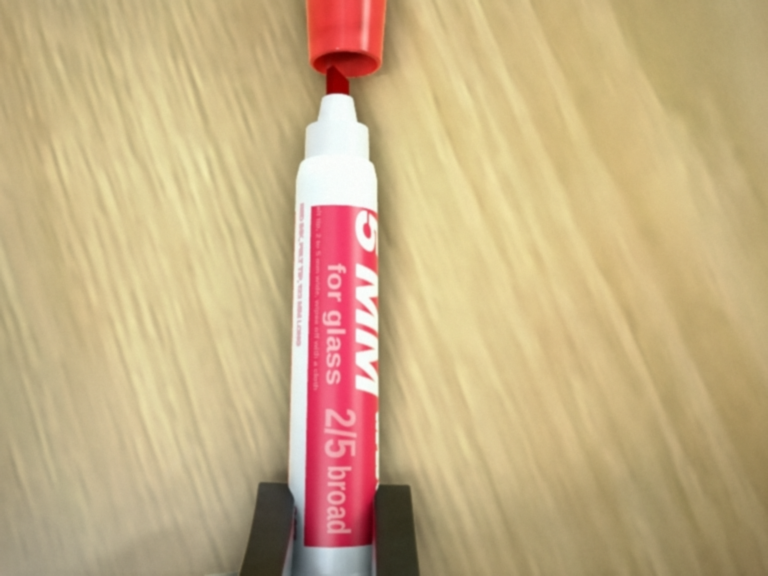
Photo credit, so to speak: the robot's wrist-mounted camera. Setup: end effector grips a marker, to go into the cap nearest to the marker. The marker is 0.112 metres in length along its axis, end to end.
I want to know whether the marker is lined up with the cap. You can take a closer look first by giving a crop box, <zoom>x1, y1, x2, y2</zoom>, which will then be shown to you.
<zoom>190, 0, 410, 220</zoom>
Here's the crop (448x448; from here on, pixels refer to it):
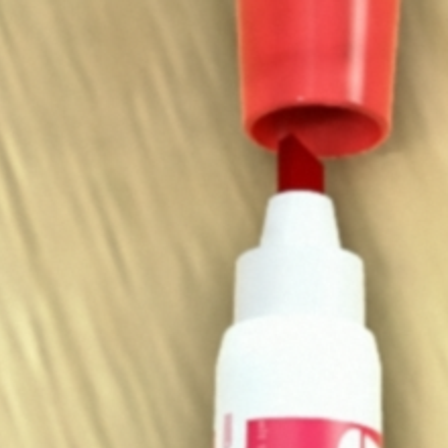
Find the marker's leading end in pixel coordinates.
(294,140)
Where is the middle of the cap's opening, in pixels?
(316,131)
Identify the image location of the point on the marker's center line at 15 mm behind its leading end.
(293,282)
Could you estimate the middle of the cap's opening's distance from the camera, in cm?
18.8 cm
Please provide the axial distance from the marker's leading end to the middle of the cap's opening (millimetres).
1.1
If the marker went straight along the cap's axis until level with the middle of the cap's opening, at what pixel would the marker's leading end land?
(294,129)
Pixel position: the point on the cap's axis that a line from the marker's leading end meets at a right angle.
(316,141)
